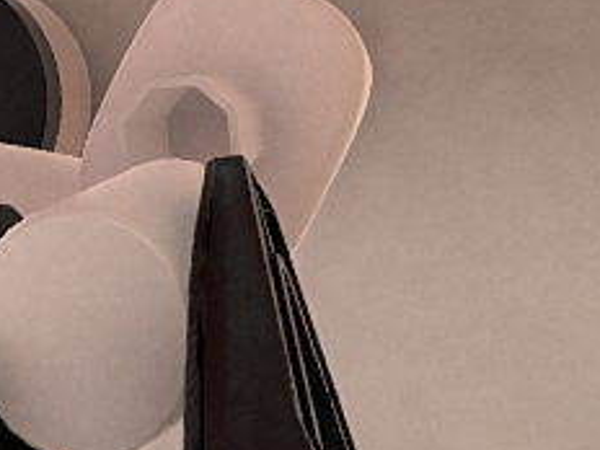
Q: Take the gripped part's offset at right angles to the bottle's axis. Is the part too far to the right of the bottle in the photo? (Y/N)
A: Y
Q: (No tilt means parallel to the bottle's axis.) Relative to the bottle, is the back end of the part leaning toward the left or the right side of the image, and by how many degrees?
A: Toward the left side, 4 degrees
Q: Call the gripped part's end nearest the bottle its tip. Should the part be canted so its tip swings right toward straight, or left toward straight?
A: Left
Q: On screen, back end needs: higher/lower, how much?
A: Higher, 2°
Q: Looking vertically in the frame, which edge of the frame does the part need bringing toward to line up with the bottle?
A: The top edge
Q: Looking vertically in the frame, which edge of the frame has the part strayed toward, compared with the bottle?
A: The bottom edge
